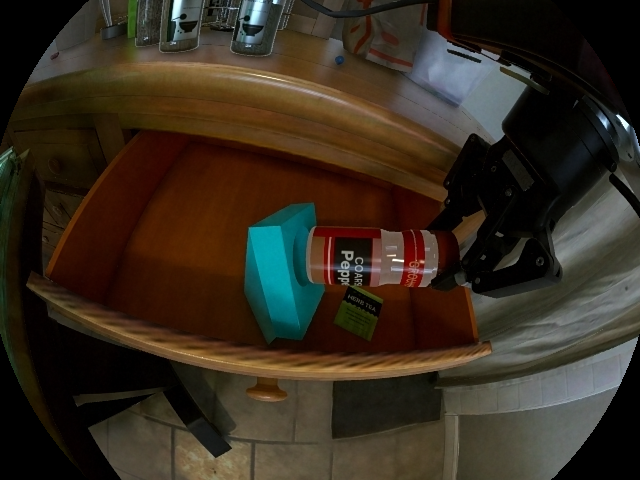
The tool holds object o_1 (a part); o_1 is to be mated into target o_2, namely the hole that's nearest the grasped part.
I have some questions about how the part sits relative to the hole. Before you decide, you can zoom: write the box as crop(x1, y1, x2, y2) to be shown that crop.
crop(220, 180, 490, 450)
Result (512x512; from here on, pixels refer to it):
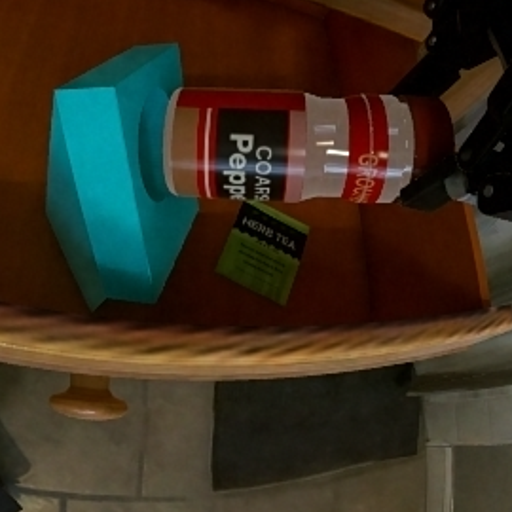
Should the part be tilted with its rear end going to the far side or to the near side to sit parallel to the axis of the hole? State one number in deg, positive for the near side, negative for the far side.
6
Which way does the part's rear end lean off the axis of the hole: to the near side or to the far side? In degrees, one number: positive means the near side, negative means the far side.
-6
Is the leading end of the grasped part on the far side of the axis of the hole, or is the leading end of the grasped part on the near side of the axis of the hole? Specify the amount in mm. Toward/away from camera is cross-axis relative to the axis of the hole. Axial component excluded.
Hard to tell from this view: probably between 12.0 mm to the near side and 0.0 mm. I'd look again from closer, or from another side.
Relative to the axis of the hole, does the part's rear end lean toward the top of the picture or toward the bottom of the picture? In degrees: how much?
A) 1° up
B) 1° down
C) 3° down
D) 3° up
C
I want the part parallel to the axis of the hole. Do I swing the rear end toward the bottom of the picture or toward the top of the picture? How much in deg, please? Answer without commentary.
up, 3°
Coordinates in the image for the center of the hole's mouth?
(159, 145)
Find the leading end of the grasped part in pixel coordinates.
(173, 141)
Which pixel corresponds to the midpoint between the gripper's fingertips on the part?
(404, 154)
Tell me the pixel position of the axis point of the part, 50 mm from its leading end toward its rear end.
(276, 145)
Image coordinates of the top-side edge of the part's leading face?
(176, 89)
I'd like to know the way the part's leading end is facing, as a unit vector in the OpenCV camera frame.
[-0.98, -0.03, 0.18]
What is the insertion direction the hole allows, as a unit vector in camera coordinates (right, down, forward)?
[-0.96, 0.03, 0.27]
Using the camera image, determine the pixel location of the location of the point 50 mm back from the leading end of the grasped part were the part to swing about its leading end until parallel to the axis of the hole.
(276, 139)
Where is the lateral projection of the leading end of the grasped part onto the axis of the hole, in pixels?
(175, 144)
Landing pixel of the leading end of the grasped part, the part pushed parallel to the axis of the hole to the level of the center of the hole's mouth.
(158, 141)
